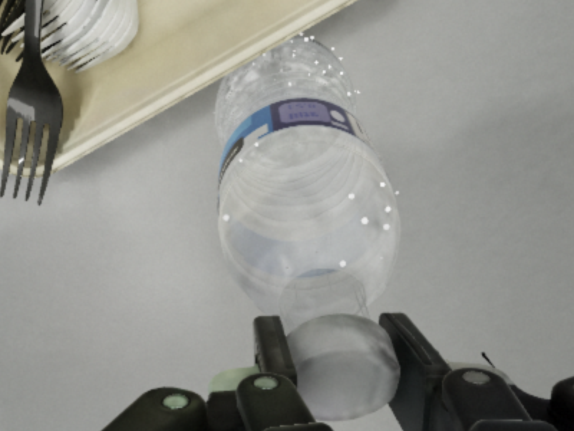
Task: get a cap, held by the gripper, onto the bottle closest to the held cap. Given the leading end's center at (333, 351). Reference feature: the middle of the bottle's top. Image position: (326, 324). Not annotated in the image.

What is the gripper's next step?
Tilt the cap's back end 7° toward the viewer, pivoting on its leading end. Move the cap 2.0 mm toward the viewer. Then slide it straight on.

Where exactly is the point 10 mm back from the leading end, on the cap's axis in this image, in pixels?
(340, 381)

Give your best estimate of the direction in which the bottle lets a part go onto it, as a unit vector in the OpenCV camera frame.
[0.06, -0.55, 0.83]

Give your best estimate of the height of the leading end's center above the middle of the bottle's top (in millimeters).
9.1 mm

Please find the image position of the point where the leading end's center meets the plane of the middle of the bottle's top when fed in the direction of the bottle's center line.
(328, 329)
